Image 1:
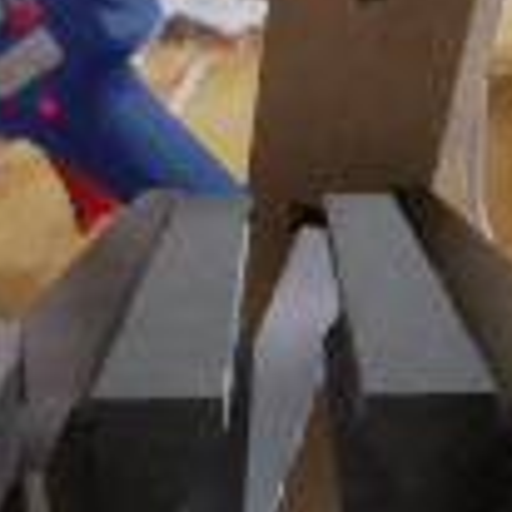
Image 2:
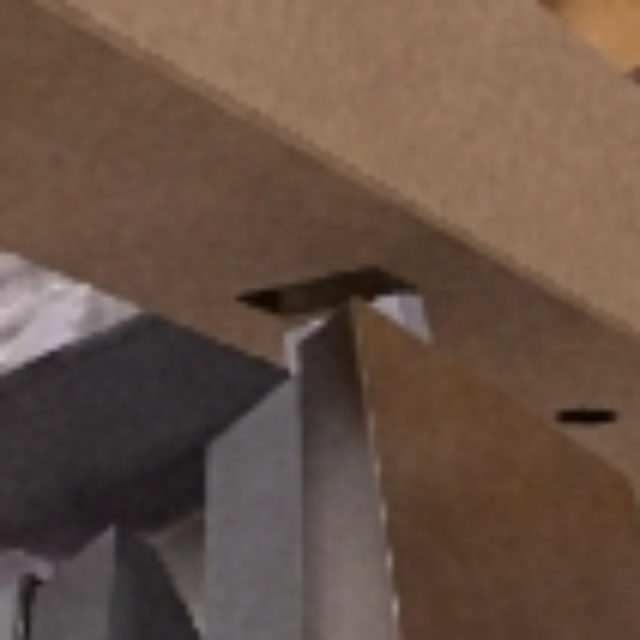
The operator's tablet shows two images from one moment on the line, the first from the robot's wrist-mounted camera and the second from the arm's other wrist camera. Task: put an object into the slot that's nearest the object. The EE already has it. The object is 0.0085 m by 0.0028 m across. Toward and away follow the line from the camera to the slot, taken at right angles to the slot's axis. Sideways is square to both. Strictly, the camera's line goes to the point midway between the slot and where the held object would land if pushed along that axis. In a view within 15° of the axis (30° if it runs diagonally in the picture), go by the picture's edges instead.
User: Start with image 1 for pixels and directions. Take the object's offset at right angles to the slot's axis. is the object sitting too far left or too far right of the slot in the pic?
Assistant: too far right
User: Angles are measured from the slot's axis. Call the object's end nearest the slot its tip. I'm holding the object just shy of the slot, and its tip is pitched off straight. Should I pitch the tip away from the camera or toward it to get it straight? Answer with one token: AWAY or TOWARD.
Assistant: AWAY
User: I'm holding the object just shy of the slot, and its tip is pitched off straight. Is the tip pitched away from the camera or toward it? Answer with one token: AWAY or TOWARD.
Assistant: TOWARD
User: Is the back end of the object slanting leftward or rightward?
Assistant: It slants rightward.
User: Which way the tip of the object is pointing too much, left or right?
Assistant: It points too much to the left.
